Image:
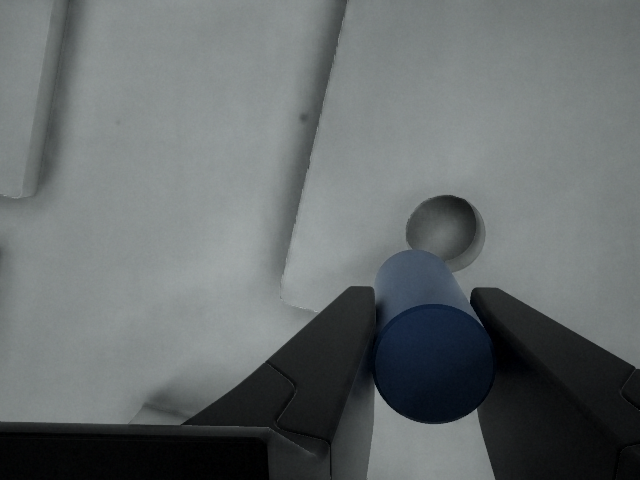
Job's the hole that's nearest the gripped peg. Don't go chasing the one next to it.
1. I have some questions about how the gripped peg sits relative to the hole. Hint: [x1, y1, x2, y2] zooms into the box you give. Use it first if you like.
[210, 90, 550, 430]
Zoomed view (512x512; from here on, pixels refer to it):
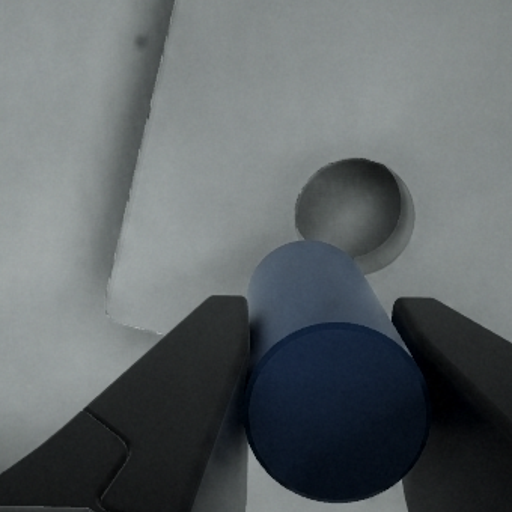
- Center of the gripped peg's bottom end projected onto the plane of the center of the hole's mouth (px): (303, 279)
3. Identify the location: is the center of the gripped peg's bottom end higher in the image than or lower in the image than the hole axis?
Lower
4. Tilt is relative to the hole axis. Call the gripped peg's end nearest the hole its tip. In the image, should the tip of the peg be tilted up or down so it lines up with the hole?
up
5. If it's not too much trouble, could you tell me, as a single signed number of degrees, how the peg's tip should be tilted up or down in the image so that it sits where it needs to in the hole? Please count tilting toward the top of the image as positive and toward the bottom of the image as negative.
+2°
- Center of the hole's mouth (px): (354, 217)
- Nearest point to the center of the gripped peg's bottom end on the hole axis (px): (363, 231)
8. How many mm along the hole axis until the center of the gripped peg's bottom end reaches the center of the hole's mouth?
Unclear when looking along the axis: about 3 to 19 mm. A look from the side would settle it.
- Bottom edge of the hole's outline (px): (352, 275)
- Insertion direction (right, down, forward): [0.09, -0.15, 0.98]
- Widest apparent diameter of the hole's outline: 120 px
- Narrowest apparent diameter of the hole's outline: 115 px
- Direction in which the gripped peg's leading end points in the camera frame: [0.09, -0.13, 0.99]
